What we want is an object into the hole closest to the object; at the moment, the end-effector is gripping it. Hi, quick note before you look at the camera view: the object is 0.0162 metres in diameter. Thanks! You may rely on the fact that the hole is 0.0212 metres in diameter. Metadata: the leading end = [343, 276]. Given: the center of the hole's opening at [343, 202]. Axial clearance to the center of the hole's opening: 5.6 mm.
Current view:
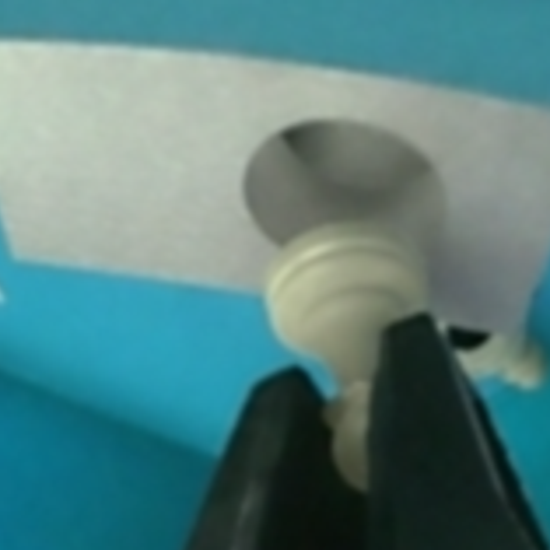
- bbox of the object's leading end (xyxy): [264, 218, 421, 326]
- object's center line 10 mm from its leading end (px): [360, 354]
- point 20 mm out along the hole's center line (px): [307, 357]
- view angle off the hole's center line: 43°
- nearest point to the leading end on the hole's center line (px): [334, 239]
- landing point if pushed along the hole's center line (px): [352, 238]
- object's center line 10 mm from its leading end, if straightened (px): [327, 353]
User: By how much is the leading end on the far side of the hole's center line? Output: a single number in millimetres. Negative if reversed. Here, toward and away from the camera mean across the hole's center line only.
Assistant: +5.0
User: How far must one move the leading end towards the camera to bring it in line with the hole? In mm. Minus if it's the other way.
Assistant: +5.0
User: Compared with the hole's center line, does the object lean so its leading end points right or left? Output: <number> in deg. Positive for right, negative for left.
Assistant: -18
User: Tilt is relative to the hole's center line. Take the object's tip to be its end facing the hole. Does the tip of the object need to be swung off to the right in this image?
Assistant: Yes.
